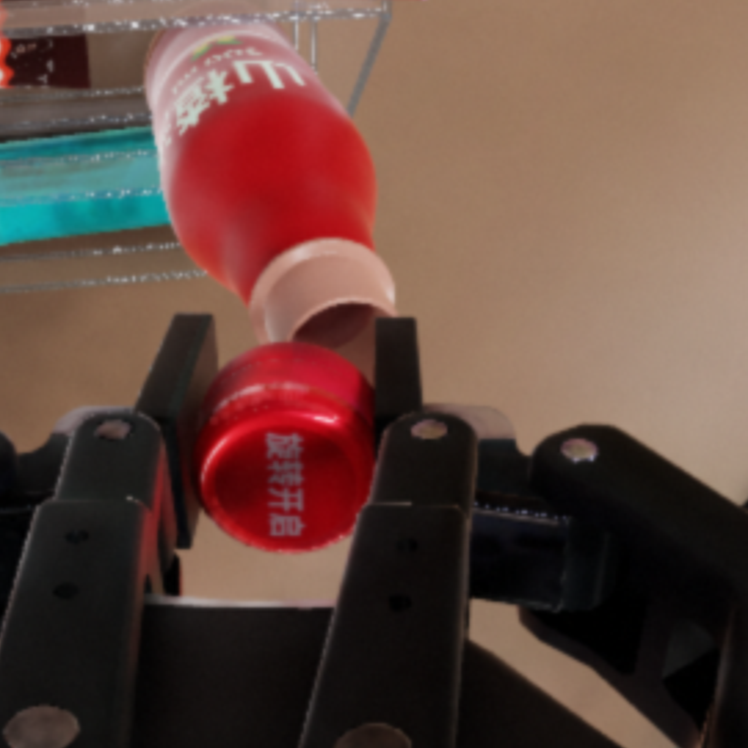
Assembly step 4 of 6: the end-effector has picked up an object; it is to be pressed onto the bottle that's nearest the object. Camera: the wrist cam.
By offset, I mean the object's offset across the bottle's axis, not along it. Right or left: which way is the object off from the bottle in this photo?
It's off to the left.
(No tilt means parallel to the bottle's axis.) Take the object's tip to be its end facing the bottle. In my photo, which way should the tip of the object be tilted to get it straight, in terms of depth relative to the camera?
Toward the camera
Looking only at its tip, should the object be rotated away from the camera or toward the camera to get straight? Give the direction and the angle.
Toward the camera, 11°
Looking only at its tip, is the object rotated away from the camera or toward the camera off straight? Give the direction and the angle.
Away from the camera, 11°
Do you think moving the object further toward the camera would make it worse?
Yes
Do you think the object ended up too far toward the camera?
Yes
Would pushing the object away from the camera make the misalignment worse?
No
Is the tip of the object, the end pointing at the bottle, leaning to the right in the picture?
Yes
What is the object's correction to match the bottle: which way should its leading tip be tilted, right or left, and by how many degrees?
Left, 11 degrees
